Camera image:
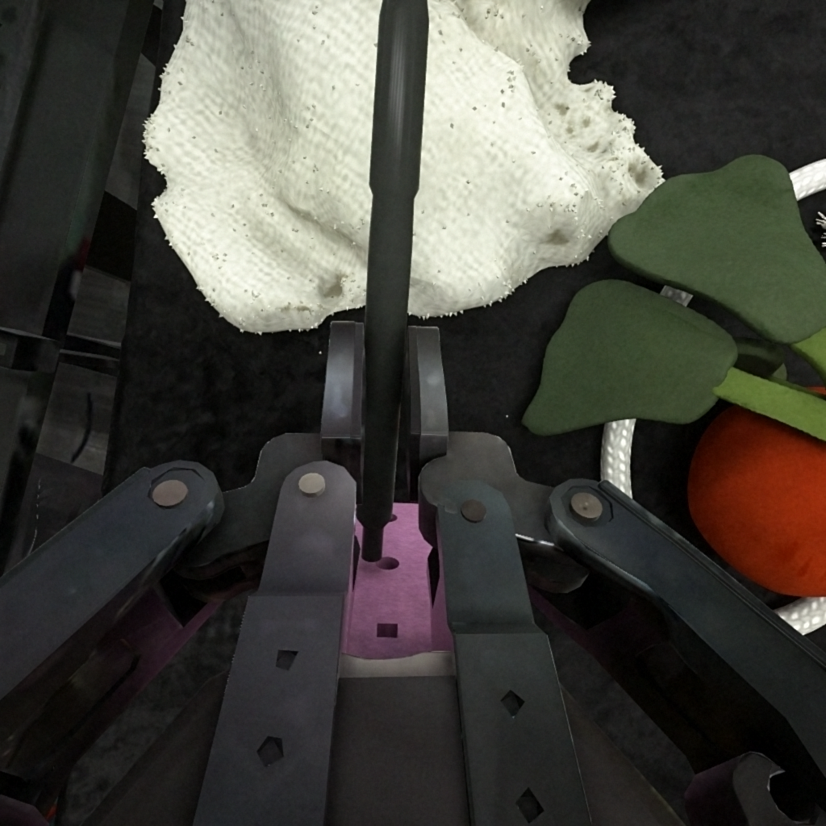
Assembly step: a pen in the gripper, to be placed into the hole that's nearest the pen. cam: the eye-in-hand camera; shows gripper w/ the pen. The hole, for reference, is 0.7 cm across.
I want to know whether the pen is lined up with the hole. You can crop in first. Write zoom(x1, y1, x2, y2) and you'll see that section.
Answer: zoom(270, 450, 460, 640)
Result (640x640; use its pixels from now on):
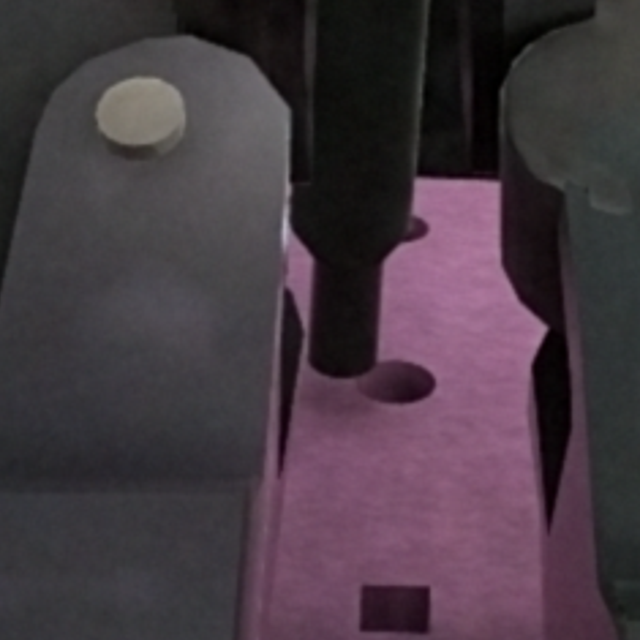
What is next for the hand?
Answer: Tilt the pen's tail end 5 deg further from the camera, pivoting on its leading end. Shift the pen 4.7 mm to the right and 3.2 mm further from the camera. Then guide it straight in.
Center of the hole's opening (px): x=395, y=381
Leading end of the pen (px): x=342, y=356
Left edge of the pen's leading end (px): x=306, y=354
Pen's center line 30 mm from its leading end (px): x=362, y=33
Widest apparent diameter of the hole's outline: 81 px
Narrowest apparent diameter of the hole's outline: 44 px
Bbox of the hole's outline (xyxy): [354, 360, 436, 404]
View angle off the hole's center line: 59 deg
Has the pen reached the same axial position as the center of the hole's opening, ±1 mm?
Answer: No
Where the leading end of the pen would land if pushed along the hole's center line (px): x=339, y=400
